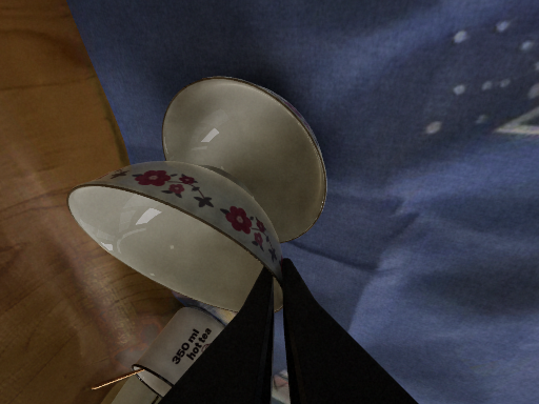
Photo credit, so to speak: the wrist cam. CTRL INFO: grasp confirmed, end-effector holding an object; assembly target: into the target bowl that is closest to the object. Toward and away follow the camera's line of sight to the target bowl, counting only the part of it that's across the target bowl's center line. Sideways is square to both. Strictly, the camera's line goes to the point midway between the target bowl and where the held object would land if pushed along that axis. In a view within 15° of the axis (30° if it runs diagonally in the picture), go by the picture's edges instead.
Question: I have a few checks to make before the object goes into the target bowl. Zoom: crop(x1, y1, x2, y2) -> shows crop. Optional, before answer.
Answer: crop(10, 20, 330, 340)
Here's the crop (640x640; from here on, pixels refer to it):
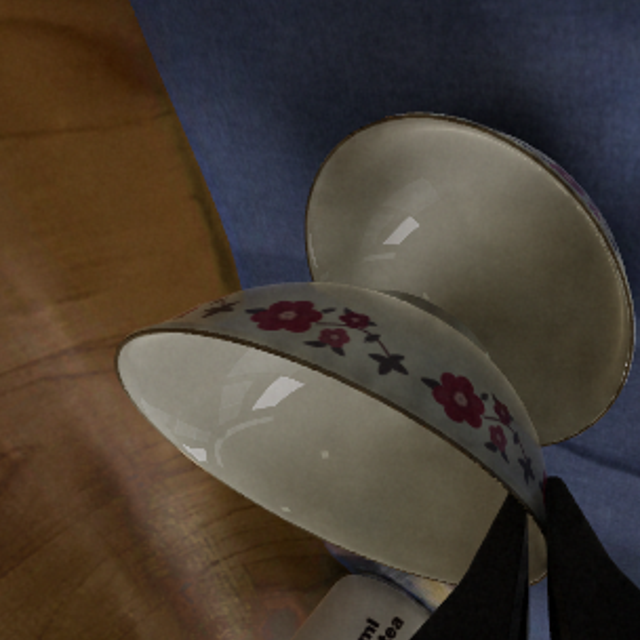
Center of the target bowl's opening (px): (454, 309)
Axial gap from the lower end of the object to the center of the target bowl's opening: 13 mm

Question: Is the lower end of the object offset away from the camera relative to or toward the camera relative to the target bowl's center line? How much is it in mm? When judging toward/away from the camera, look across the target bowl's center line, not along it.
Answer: 5 mm away

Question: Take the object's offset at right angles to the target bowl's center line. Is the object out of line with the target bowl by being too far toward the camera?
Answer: No
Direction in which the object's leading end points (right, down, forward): [0.33, -0.75, 0.57]
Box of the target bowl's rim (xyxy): [310, 123, 626, 444]
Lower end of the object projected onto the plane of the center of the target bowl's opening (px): (445, 321)

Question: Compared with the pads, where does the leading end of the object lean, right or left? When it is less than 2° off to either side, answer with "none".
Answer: Right
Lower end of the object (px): (417, 349)
